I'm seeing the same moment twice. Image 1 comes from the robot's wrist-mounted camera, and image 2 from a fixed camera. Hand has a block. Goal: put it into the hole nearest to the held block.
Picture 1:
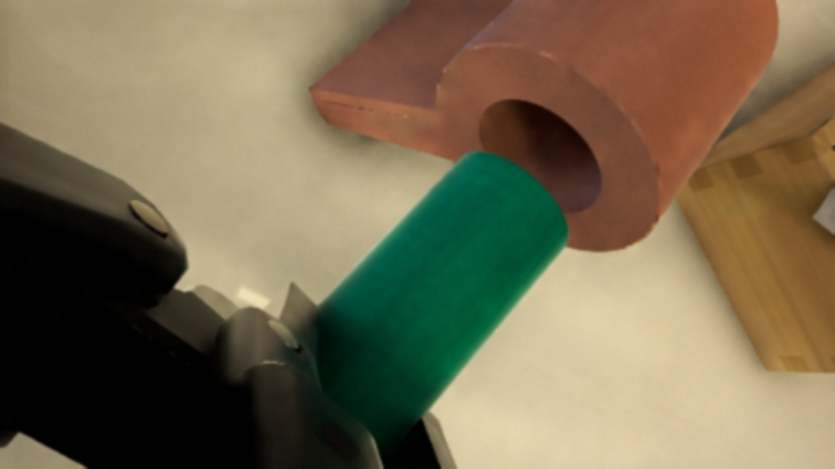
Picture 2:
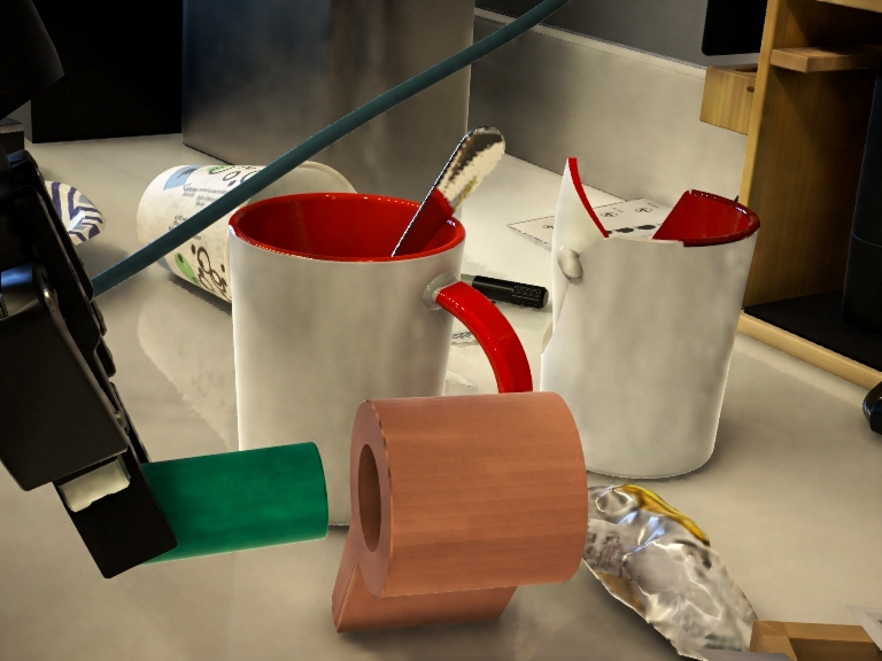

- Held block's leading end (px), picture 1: [512, 202]
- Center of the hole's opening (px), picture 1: [536, 159]
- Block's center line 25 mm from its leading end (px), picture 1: [435, 287]
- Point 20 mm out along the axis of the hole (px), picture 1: [485, 218]
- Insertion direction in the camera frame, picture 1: [0.62, -0.67, 0.40]
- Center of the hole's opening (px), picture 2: [369, 498]
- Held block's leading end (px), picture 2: [320, 489]
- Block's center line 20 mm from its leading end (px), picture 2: [251, 499]
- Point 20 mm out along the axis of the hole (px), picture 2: [301, 502]
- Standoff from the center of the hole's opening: 15 mm
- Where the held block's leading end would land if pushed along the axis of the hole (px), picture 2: [370, 486]
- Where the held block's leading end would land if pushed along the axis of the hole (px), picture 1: [551, 157]

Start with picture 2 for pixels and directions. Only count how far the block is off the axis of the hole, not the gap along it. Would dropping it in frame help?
Yes

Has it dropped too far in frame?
No

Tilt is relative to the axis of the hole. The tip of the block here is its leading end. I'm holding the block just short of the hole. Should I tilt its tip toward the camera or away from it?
Away from the camera.

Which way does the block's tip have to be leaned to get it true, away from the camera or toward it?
Away

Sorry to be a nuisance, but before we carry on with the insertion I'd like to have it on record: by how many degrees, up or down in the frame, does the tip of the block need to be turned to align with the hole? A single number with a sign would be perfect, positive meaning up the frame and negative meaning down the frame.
-4°

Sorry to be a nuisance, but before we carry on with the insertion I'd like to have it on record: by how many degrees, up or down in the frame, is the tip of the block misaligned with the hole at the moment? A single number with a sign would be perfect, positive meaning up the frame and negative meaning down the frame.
+4°

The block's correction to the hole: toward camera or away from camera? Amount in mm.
Away from camera, 3 mm.

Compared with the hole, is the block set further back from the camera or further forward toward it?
Further forward

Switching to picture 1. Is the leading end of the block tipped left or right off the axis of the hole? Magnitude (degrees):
1° right

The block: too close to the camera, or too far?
Too close

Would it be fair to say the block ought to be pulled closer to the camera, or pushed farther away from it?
pushed
